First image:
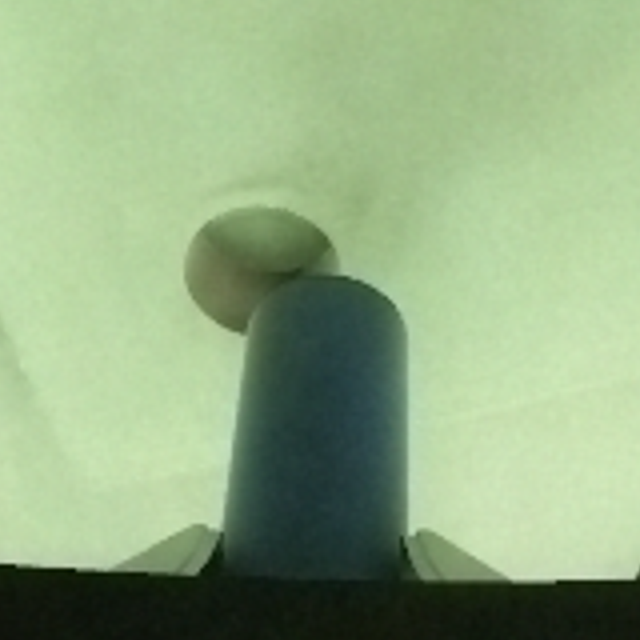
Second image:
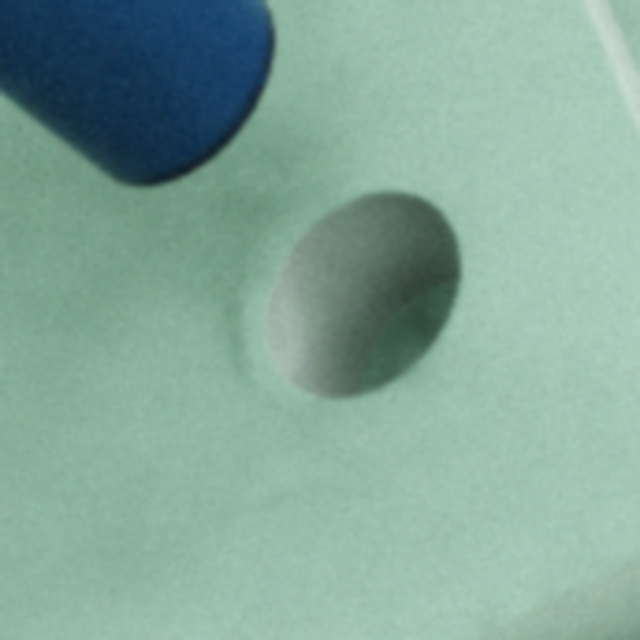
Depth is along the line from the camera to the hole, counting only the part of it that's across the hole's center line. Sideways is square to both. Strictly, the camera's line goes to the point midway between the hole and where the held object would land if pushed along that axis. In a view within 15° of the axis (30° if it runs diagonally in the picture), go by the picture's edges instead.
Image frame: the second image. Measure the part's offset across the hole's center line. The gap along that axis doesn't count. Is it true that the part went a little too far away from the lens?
Yes
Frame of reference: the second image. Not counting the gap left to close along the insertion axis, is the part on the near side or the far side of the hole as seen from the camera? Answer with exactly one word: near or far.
far
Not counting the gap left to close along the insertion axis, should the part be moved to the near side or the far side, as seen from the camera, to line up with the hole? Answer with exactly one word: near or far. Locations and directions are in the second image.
near
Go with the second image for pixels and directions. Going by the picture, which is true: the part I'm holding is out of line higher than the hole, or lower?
higher
